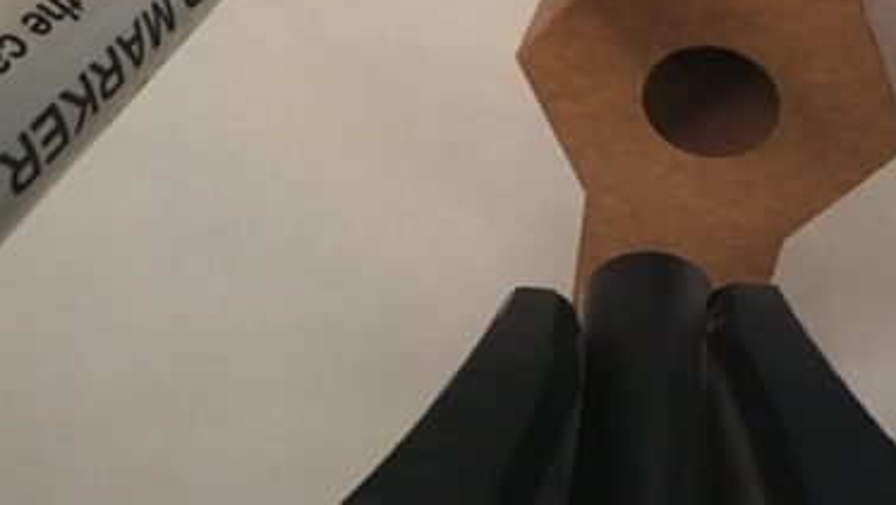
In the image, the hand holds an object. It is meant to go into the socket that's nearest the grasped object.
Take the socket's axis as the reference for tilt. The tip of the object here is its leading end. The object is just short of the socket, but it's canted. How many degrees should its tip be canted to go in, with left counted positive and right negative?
-8.6°

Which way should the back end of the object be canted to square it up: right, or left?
It should be canted left.

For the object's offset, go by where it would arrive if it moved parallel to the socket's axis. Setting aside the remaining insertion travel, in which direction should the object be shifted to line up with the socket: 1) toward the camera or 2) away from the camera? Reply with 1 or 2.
1

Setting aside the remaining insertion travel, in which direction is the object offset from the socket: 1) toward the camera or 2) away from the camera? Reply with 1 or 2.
2

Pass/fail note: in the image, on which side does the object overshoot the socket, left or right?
Left

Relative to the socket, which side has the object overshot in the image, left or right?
Left
